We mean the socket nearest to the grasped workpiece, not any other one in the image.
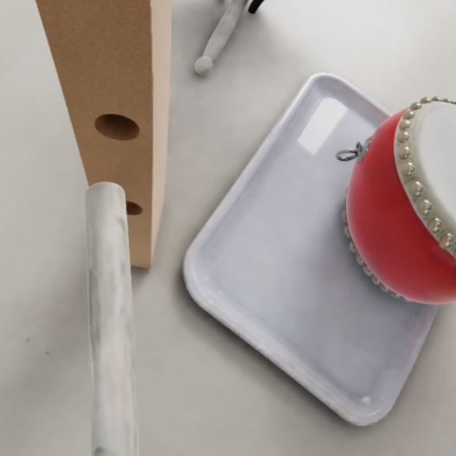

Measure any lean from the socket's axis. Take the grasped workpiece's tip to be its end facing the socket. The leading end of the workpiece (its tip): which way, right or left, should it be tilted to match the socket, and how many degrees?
Right, 14°

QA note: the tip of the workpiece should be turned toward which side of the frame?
Right

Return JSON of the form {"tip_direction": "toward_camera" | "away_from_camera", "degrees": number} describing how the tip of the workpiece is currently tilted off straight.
{"tip_direction": "away_from_camera", "degrees": 6}

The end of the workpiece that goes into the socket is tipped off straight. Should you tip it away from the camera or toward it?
toward

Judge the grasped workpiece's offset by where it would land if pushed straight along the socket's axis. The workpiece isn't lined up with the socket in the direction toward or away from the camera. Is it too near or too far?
Too far

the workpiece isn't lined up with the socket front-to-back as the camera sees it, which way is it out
back, away from the camera
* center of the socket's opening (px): [117, 127]
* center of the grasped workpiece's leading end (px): [104, 189]
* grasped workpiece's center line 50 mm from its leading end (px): [110, 326]
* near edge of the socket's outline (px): [120, 115]
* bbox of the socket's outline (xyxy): [94, 114, 139, 140]
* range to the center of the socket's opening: 16.5 cm
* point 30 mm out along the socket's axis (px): [99, 200]

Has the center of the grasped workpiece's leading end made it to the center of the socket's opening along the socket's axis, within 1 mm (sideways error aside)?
no
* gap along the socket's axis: 21 mm
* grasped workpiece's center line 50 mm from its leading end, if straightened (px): [71, 324]
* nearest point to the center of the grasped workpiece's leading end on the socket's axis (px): [104, 177]
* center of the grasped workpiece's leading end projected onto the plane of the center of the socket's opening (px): [116, 140]
